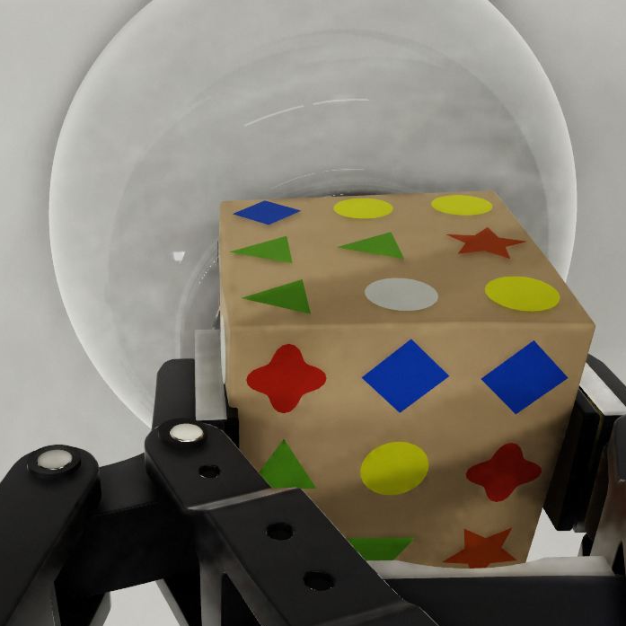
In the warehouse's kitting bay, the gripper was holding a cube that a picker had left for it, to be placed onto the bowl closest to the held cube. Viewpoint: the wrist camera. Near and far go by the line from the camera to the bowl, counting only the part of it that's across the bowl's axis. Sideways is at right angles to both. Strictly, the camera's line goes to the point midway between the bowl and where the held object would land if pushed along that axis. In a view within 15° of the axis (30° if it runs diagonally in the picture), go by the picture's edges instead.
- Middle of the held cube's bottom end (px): [345, 316]
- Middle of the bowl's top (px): [339, 349]
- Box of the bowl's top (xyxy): [180, 194, 502, 472]
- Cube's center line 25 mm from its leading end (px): [363, 376]
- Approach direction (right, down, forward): [0.00, -0.60, 0.80]
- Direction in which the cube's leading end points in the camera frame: [0.01, -0.60, 0.80]
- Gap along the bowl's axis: 7.1 mm
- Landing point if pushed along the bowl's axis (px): [340, 301]
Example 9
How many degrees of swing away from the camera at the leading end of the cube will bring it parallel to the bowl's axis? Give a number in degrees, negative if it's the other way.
-1
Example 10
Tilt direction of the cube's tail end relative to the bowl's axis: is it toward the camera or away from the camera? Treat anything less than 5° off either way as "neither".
neither
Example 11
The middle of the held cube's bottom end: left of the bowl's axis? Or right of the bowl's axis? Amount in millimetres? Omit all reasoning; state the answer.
3.3 mm right
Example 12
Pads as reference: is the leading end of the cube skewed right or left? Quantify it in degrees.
0°
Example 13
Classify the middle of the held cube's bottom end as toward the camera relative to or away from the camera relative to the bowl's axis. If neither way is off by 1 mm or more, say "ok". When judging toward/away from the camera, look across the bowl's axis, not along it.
Toward
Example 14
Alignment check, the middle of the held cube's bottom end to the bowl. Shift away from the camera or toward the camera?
Away
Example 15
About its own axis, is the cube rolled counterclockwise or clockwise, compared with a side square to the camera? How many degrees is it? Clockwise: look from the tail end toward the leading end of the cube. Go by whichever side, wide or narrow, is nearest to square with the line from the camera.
19° clockwise
